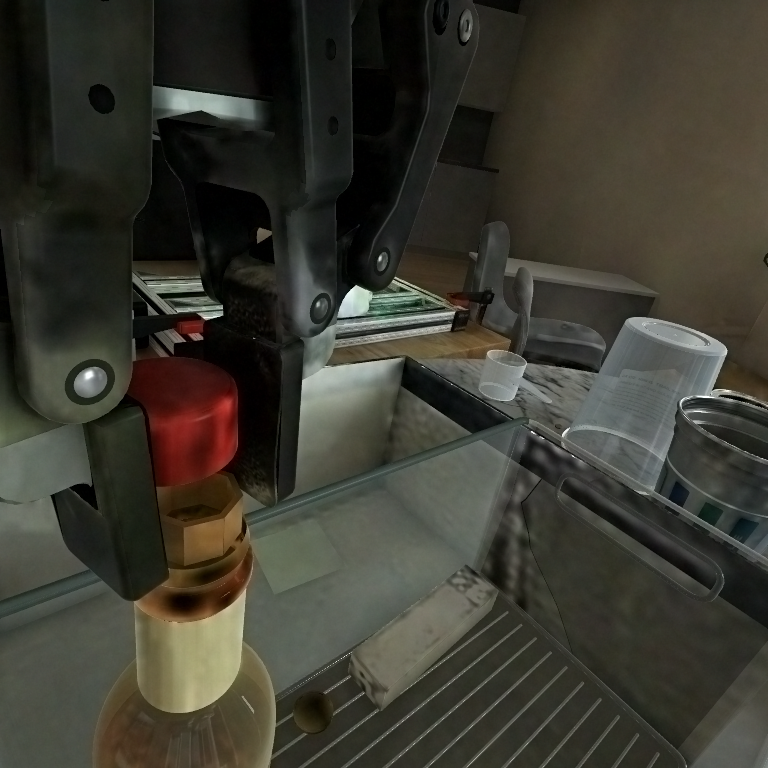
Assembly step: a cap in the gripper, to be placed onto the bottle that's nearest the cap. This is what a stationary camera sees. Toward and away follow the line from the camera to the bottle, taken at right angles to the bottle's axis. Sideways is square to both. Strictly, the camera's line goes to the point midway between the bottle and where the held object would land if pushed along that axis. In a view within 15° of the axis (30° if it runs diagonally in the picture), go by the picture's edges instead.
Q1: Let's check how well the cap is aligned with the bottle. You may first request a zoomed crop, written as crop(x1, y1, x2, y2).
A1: crop(30, 280, 280, 530)
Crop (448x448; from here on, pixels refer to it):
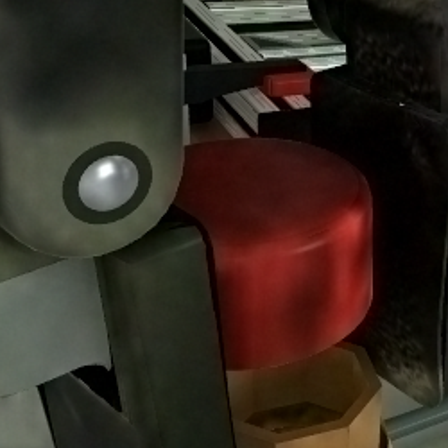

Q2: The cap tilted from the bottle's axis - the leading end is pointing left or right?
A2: right

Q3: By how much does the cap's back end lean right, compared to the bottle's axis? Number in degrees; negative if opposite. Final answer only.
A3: -2

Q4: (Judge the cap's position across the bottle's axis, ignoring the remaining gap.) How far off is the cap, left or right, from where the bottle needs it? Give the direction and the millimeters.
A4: 3.9 mm left

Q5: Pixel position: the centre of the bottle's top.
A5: [293, 382]

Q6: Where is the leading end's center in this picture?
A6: [254, 297]

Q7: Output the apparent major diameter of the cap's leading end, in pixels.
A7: 248 px

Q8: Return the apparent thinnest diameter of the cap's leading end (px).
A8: 133 px

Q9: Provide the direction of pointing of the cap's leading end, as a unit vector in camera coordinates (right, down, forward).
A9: [-0.14, 0.87, 0.47]

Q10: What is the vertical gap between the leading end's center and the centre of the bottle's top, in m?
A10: 0.0123 m

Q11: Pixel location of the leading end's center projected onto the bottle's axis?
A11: [293, 295]

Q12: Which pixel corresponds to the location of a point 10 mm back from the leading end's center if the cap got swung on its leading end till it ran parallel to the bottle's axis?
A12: [252, 217]

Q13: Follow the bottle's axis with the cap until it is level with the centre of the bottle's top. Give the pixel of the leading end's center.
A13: [256, 386]

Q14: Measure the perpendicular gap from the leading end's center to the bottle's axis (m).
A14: 0.0039 m
